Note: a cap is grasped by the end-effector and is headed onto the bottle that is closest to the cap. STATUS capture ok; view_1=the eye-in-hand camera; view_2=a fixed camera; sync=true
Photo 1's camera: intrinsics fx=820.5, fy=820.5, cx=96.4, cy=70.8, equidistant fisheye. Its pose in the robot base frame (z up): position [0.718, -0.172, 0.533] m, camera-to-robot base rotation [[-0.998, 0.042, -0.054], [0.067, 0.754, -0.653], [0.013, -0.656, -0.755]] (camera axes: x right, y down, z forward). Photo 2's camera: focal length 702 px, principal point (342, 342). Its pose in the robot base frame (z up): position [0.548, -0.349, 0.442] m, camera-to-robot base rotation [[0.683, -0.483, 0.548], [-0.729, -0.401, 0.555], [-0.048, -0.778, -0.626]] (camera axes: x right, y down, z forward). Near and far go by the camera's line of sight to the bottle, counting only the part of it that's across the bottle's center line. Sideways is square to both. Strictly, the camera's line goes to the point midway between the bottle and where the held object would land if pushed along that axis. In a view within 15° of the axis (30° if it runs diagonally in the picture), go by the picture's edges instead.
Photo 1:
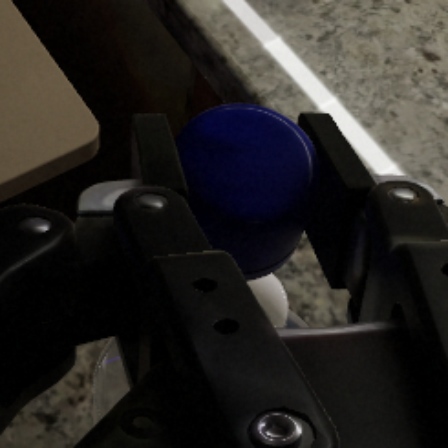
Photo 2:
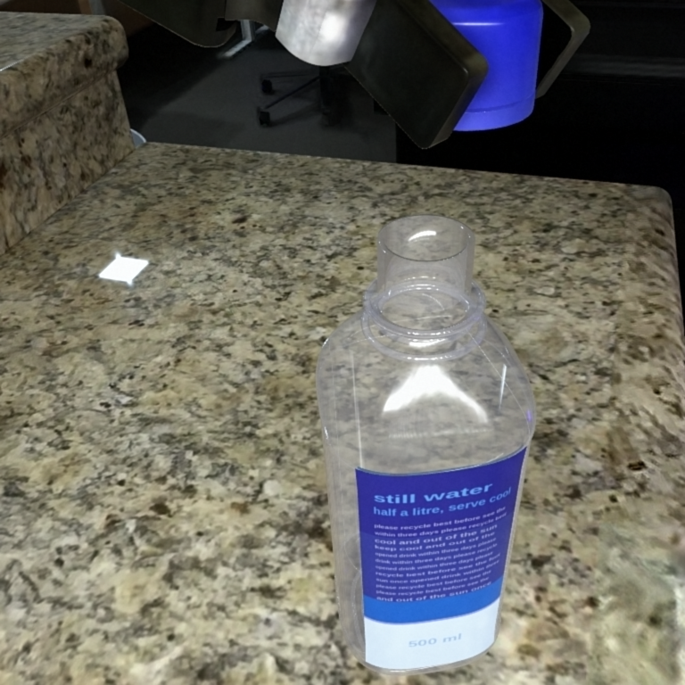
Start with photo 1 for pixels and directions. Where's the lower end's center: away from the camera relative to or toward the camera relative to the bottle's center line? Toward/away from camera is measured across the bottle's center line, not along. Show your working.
Photo 1: lower end at (232, 218), bottle at (238, 303)
Photo 2: lower end at (464, 106), bottle at (425, 237)
Let g be the gap along the axis, d the offset away from photo 1's camera, and s the offset to the right in photo 1
s ≈ -7.6 mm
In photo 1 it looks 16.8 mm out along the axis: 0.45 g + 0.89 d + 0.04 s = 16.8
In photo 2 it looks 29.7 mm out along the axis: 0.86 g - 0.45 d - 0.24 s = 29.7
Solving: g = 33.6 mm, d = 2.2 mm
Answer: away

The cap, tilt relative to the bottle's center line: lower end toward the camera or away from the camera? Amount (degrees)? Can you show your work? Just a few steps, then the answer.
Lower end at (232, 218)
20 mm back along its center line: (245, 167)
If it were straight, that would be at (247, 165)
The difference has a component of 2.1 px toward the camera
At about 4.16 px/mm, that's 2.1 / 4.16 = 0.5 mm
Its back end leans asin(0.5 / 20) = 1° that way, so its lower end points away from the camera
Answer: away, 1°

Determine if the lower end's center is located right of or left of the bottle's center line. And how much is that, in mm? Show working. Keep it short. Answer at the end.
Lower end at (232, 218), bottle at (238, 303)
Gap along the axis ≈ 33.5 mm
Pushed straight on, it lands at (211, 286)
Its miss has a component of 30.5 px left
Scale that way ≈ 4.0 px/mm
Offset = 30.5 / 4.0 = 7.6 mm
Answer: left, 7.6 mm

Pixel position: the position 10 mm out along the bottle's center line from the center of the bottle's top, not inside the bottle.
(245, 286)

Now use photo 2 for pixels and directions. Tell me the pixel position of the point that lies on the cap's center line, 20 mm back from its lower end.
(469, 12)

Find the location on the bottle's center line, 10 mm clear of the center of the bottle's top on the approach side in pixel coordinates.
(426, 202)

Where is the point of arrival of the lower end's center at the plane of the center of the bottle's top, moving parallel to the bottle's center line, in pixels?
(456, 235)
